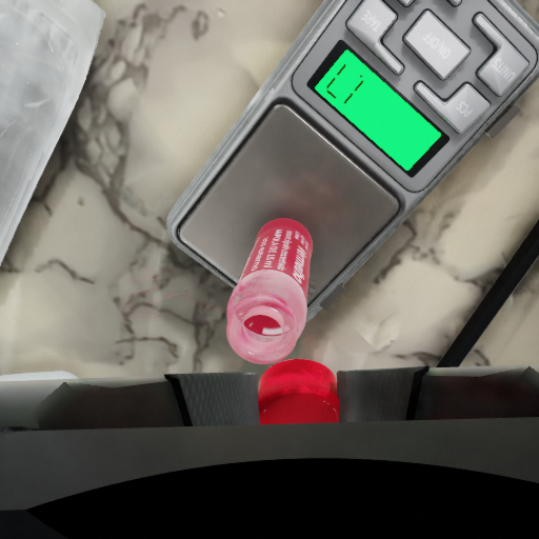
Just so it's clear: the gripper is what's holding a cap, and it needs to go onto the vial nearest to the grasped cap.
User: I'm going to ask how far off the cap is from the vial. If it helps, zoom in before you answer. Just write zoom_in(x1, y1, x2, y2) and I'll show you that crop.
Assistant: zoom_in(110, 260, 380, 530)
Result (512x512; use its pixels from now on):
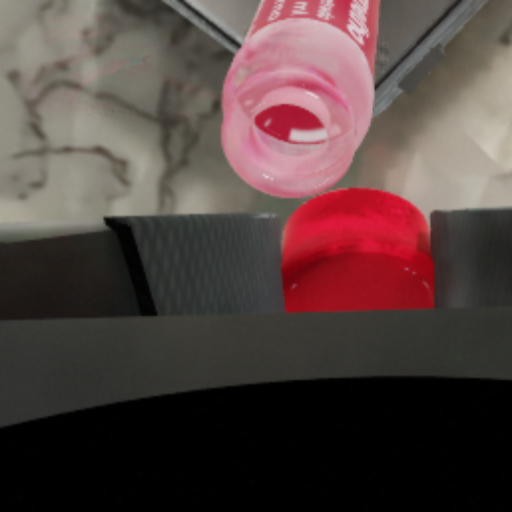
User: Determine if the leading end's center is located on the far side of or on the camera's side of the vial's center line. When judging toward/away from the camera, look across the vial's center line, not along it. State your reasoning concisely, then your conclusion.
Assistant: Leading end at (356, 235), vial at (286, 143)
Gap along the axis ≈ 7.2 mm
Pushed straight on, it lands at (359, 199)
Its miss has a component of 42.8 px away from the camera
Scale that way ≈ 7.47 px/mm
Offset = 42.8 / 7.47 = 5.7 mm
Final answer: far side
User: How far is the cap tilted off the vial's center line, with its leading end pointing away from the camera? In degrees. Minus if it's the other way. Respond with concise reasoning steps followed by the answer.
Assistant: Leading end at (356, 235)
10 mm back along its center line: (360, 314)
If it were straight, that would be at (350, 295)
The difference has a component of 20.3 px away from the camera
At about 8.1 px/mm, that's 20.3 / 8.1 = 2.5 mm
Its tail end leans asin(2.5 / 10) = 14° that way, so its leading end points towards the camera
Final answer: -14
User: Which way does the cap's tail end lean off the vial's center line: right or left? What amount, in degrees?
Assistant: right, 8°
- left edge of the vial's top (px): (219, 131)
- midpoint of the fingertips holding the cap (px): (358, 277)
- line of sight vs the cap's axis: 51°
